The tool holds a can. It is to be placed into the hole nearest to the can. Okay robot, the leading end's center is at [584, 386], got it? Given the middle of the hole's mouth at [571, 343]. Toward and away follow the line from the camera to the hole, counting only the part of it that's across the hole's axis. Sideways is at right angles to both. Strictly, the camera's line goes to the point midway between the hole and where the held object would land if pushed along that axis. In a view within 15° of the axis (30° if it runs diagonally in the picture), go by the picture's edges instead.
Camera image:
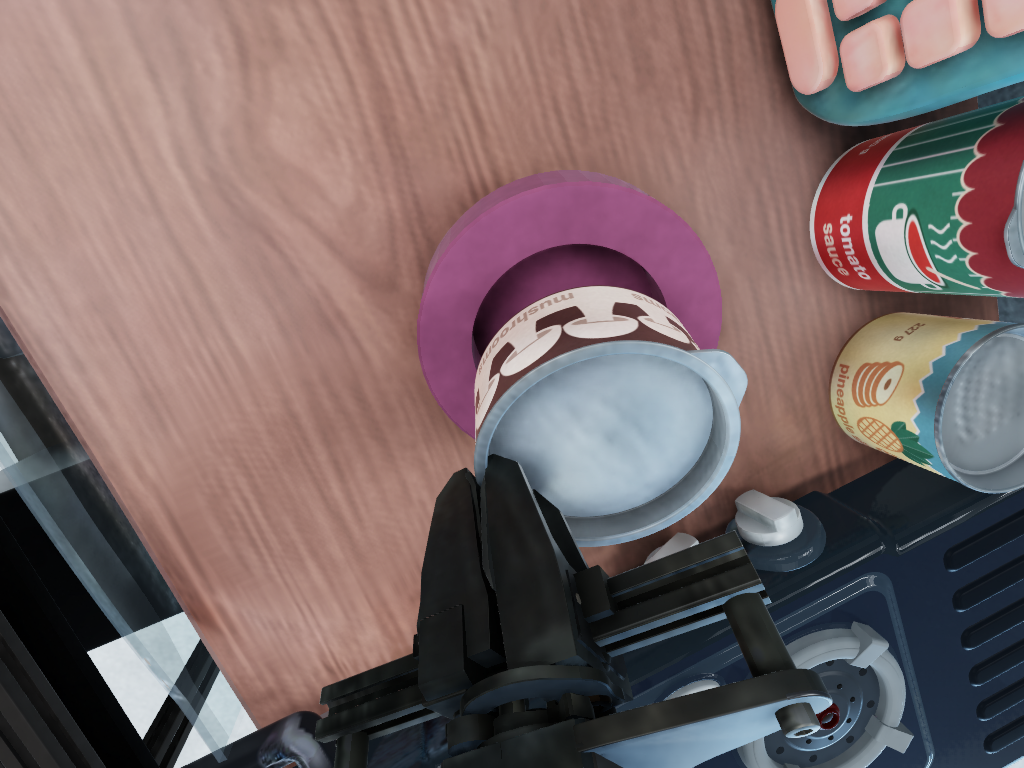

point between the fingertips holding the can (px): [501, 486]
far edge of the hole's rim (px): [599, 419]
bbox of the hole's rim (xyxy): [471, 244, 669, 425]
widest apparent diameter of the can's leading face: 223 px
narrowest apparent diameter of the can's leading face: 178 px
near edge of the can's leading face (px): [549, 292]
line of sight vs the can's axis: 36°
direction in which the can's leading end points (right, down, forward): [-0.08, -0.56, 0.83]
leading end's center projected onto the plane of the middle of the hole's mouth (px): [570, 347]
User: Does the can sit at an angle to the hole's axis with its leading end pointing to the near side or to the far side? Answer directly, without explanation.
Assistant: near side
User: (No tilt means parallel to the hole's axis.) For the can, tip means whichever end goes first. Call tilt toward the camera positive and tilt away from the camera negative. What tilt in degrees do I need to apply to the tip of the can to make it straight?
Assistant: -4°
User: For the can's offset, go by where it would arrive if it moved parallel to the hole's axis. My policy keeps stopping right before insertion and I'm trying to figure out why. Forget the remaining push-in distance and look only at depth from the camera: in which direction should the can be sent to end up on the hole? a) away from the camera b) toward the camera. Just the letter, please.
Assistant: b
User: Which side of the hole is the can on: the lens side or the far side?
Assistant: the far side
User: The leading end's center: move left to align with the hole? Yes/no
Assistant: no
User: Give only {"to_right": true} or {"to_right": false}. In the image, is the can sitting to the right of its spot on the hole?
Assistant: {"to_right": false}
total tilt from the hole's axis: 4°
